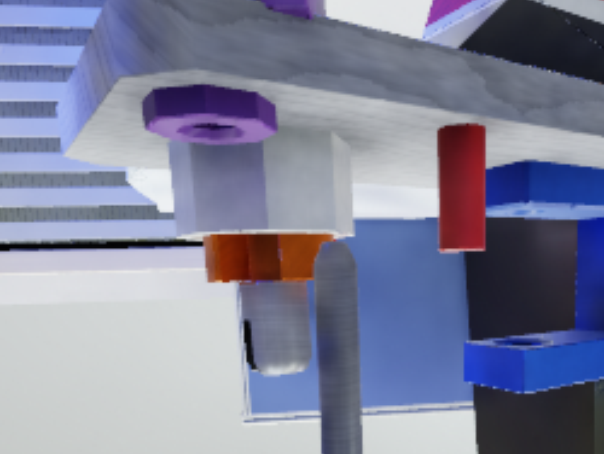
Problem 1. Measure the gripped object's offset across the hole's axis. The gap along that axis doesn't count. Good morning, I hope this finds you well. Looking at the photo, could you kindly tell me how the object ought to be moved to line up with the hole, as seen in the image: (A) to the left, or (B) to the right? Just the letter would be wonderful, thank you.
A
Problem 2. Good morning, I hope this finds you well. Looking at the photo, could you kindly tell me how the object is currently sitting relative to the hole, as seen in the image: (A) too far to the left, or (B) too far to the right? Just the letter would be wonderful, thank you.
B
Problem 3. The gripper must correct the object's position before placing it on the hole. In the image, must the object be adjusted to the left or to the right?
To the left
